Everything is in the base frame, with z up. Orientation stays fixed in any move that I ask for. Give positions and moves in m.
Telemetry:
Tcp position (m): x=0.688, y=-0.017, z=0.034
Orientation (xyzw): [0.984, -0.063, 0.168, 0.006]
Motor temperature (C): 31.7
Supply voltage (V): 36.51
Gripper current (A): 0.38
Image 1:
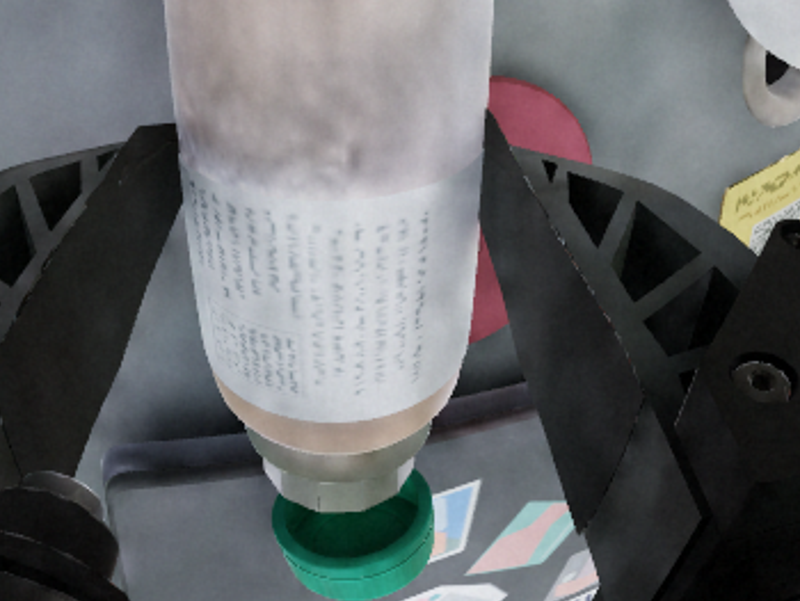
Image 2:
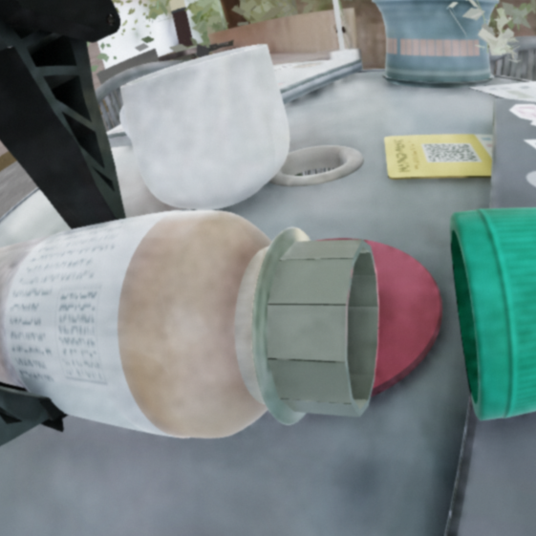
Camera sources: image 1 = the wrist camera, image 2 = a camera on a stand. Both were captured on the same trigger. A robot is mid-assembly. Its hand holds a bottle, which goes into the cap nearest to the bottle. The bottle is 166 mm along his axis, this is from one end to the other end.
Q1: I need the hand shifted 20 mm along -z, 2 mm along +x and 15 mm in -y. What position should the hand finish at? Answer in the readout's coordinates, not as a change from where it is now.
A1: x=0.690, y=-0.032, z=0.014
